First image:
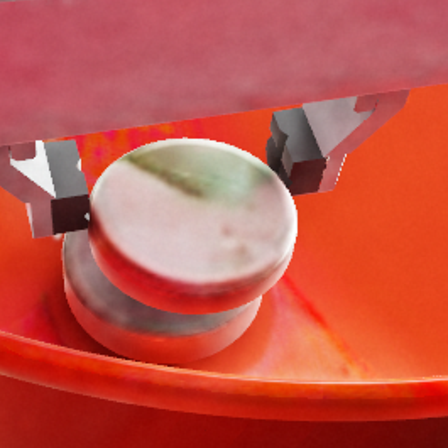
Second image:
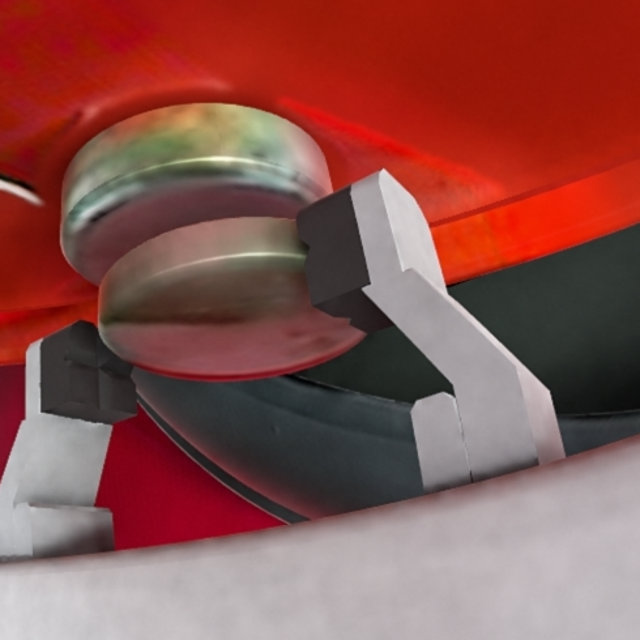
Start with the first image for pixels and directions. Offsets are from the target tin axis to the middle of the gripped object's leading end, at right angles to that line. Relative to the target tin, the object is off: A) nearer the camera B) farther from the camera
A
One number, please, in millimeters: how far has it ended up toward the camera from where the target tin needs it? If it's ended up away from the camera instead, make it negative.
+2 mm
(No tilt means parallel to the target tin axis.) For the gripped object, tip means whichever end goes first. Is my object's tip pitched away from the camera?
No.
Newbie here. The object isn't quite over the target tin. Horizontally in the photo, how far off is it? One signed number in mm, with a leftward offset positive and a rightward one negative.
-6 mm
